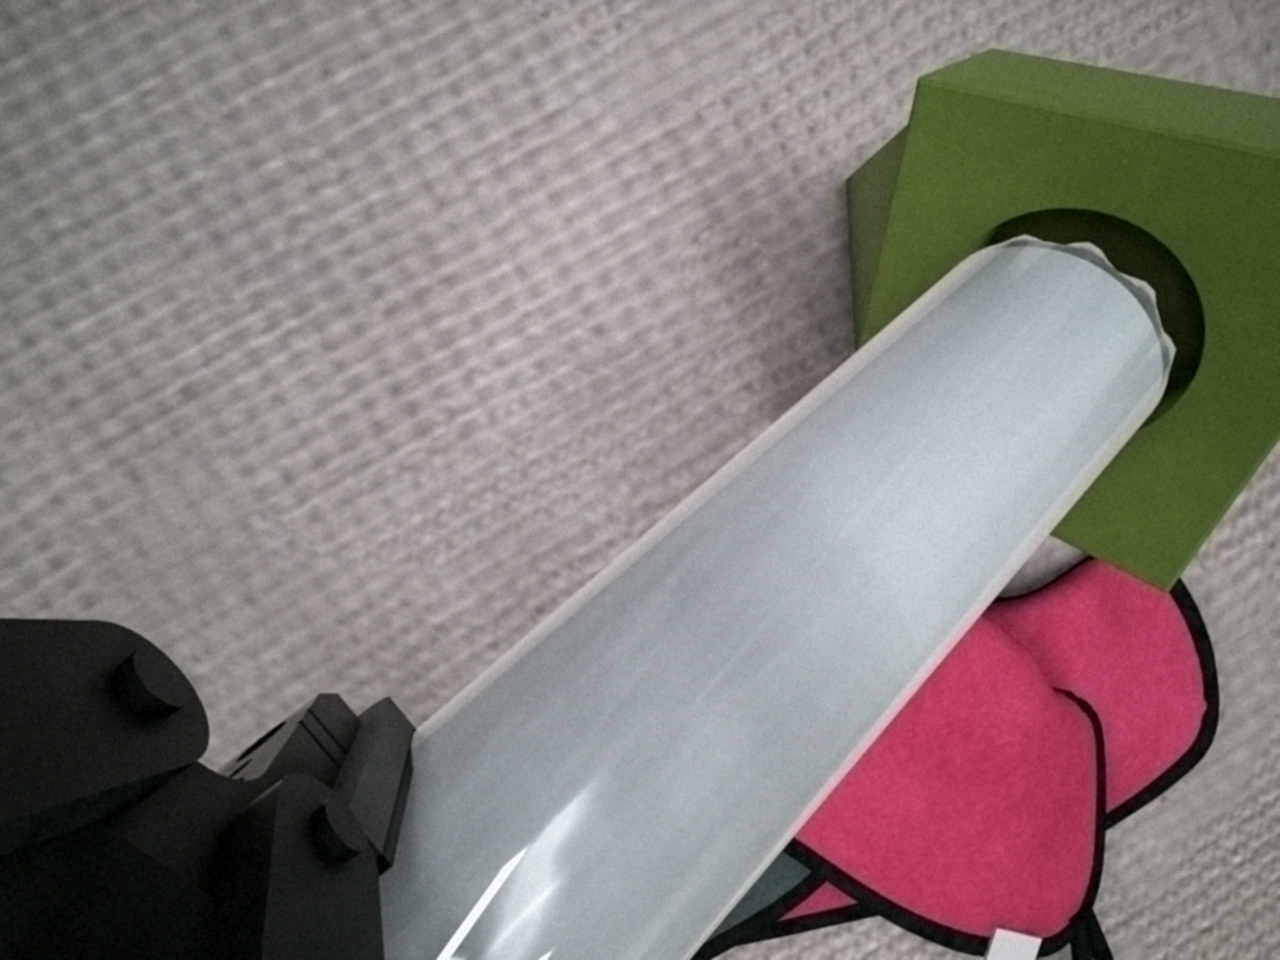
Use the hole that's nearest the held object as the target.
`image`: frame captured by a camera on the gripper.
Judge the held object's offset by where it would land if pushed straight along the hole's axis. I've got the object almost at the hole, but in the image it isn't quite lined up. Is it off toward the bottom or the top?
top
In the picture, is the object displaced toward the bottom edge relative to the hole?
No
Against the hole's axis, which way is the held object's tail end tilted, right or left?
left
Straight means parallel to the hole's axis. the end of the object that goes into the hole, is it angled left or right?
right
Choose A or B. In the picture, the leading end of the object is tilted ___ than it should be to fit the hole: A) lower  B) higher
B
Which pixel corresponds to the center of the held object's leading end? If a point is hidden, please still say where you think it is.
[1048, 338]
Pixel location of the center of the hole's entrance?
[1054, 334]
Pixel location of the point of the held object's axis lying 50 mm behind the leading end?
[899, 487]
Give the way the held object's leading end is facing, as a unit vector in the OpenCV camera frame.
[0.72, -0.59, 0.37]
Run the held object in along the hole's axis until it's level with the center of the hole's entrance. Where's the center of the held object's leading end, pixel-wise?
[1063, 324]
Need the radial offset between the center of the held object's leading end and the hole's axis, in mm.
3 mm
